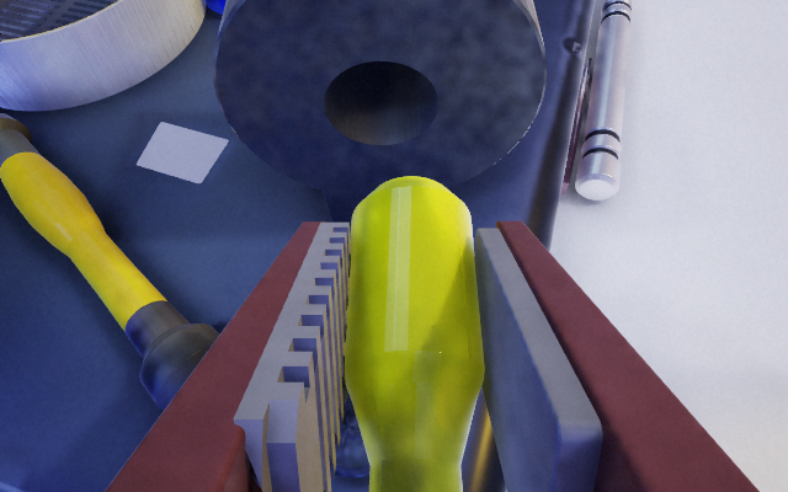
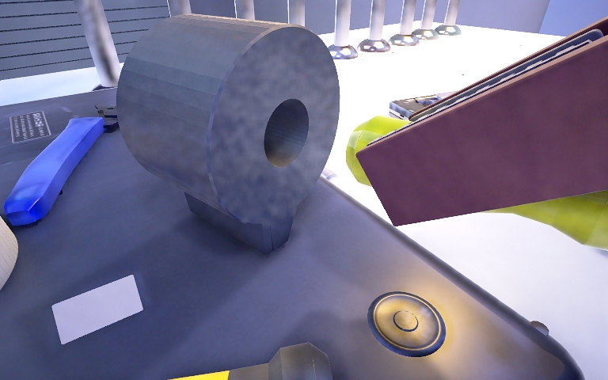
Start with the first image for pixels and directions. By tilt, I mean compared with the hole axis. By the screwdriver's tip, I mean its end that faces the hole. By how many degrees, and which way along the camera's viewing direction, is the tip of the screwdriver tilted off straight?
3° away from the camera
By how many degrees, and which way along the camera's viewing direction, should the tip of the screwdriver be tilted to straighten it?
3° toward the camera
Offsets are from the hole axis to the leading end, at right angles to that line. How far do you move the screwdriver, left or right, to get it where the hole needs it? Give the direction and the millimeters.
4.6 mm left
